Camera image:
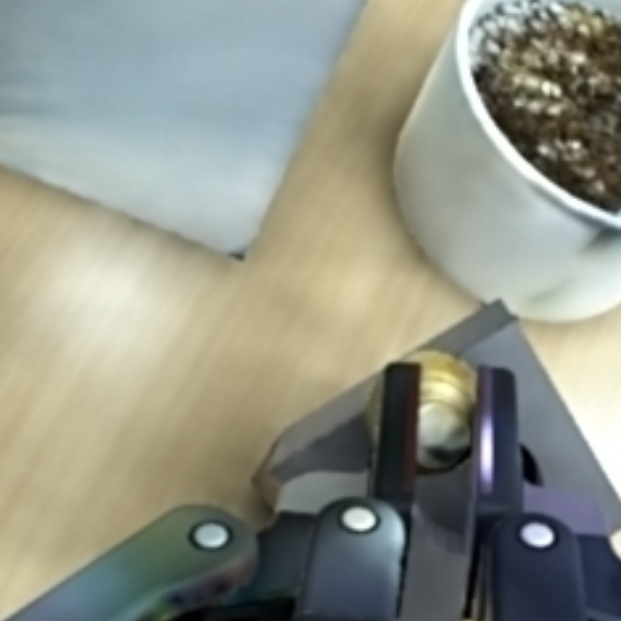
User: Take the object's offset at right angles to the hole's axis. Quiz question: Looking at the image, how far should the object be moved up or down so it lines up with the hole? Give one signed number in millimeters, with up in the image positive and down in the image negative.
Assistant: -14.7 mm

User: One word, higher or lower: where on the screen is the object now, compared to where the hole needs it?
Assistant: higher

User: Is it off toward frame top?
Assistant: Yes

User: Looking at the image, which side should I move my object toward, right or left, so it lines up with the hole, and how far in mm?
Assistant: Right, 8.7 mm

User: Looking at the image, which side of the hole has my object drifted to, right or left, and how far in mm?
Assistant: Left, 8.7 mm

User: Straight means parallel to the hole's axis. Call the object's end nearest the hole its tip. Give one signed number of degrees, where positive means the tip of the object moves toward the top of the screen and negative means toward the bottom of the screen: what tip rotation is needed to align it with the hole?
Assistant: 5.5

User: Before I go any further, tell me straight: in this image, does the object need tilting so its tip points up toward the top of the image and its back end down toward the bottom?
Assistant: Yes
